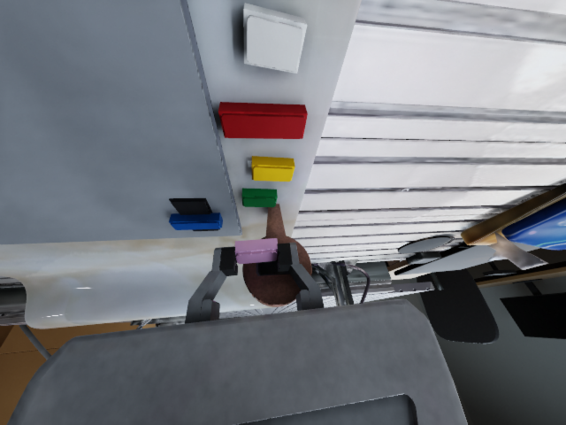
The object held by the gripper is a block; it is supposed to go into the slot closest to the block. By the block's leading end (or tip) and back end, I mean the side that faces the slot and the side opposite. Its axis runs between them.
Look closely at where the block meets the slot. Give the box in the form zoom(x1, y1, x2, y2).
zoom(200, 180, 340, 320)
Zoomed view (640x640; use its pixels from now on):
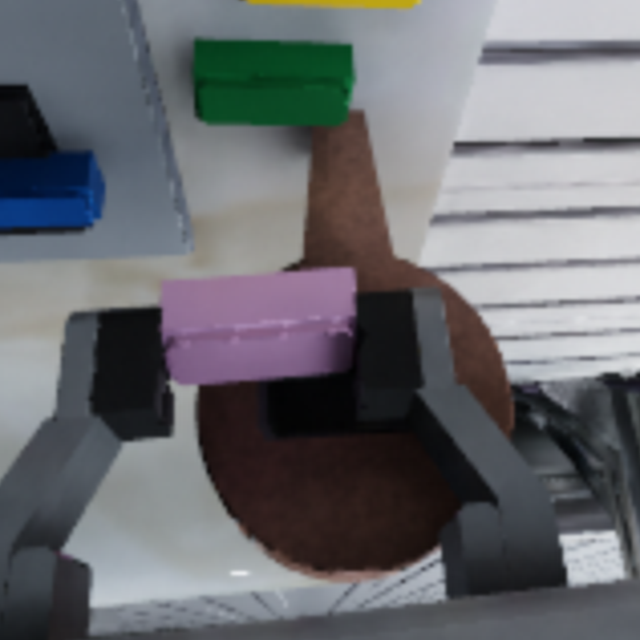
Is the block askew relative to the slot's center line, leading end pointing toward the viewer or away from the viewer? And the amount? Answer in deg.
Toward, 12°
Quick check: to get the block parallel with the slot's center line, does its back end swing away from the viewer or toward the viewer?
Toward
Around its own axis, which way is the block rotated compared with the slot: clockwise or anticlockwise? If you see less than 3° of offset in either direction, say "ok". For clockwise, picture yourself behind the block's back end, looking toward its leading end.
ok
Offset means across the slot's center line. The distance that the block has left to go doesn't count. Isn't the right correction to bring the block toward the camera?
Yes
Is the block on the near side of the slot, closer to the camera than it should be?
No
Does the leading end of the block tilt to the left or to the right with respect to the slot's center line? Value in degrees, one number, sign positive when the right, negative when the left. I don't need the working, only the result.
2
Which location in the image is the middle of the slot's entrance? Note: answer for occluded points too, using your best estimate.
[357, 395]
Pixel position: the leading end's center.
[264, 352]
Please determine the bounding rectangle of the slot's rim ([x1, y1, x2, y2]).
[267, 357, 448, 436]
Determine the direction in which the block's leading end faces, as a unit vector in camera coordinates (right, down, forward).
[-0.05, 0.69, 0.72]
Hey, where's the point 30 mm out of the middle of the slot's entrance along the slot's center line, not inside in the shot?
[369, 345]
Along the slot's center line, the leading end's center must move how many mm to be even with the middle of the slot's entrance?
Can't tell exactly when looking along the axis: roughly 0 to 15 mm. A side view would help.
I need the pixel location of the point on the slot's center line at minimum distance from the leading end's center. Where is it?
[361, 378]
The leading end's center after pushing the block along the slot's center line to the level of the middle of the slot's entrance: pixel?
[267, 371]
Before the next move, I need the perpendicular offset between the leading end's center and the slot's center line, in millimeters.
18 mm
